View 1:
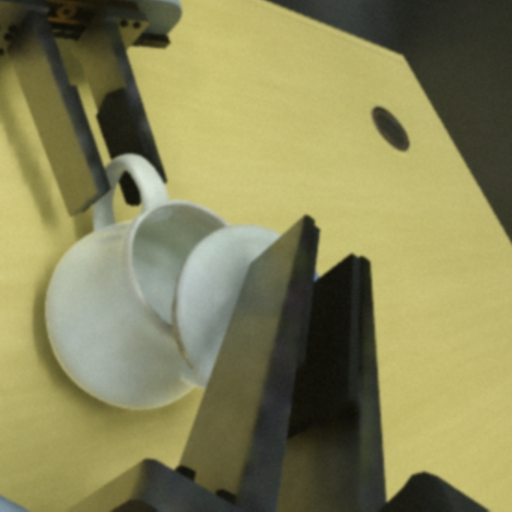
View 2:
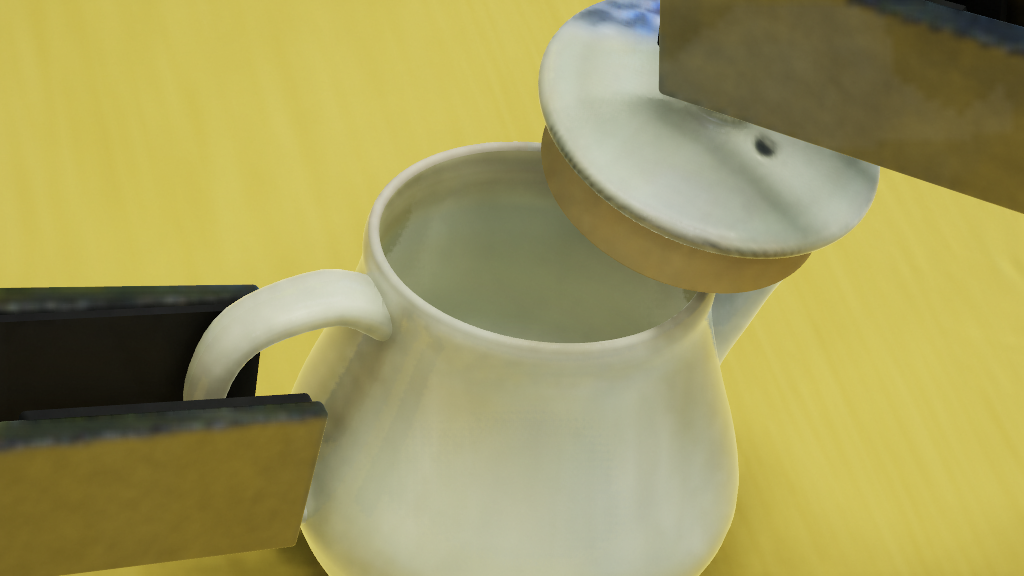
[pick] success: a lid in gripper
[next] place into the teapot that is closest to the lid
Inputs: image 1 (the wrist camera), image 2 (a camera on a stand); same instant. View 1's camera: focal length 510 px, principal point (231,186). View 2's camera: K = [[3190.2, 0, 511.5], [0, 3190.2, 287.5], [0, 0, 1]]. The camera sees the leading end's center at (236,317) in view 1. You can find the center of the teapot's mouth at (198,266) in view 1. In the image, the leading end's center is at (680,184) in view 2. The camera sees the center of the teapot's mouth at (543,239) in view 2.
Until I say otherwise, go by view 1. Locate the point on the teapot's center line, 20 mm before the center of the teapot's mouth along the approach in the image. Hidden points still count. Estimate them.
(226,245)

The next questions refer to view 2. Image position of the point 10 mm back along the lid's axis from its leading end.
(699,145)

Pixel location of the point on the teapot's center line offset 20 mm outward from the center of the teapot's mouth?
(557,146)

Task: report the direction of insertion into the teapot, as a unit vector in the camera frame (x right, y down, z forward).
[-0.12, 0.80, 0.59]

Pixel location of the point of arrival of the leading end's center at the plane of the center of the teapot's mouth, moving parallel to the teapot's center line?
(673,225)

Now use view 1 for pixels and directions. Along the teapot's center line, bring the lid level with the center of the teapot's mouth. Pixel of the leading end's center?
(222,325)

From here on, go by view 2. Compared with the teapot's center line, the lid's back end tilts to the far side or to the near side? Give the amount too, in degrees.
Near side, 8°

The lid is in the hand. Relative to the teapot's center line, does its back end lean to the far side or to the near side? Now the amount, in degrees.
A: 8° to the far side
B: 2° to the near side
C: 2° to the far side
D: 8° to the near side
D

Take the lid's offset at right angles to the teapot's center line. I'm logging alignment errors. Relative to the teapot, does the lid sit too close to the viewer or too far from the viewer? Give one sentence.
It sits too far from the viewer.

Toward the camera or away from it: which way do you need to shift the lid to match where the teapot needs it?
Toward
